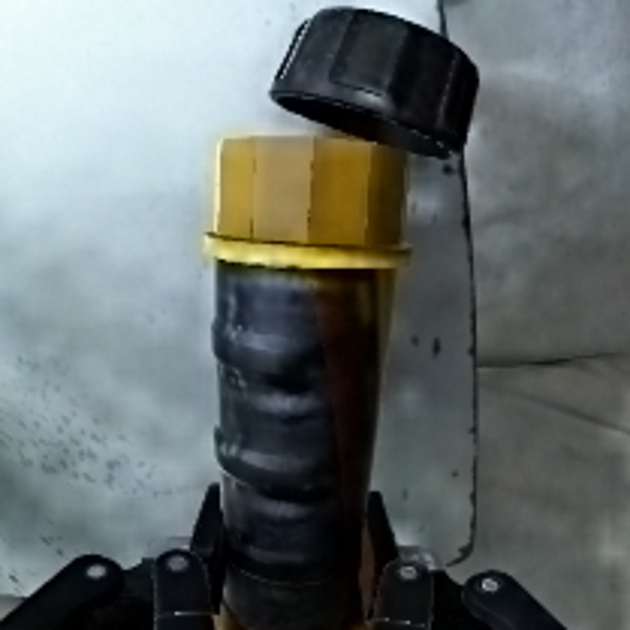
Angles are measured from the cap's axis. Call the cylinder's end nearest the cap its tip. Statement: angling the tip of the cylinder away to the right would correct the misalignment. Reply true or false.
true
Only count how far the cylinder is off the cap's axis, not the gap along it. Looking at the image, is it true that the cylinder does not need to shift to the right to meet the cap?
No
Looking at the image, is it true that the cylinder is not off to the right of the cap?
Yes
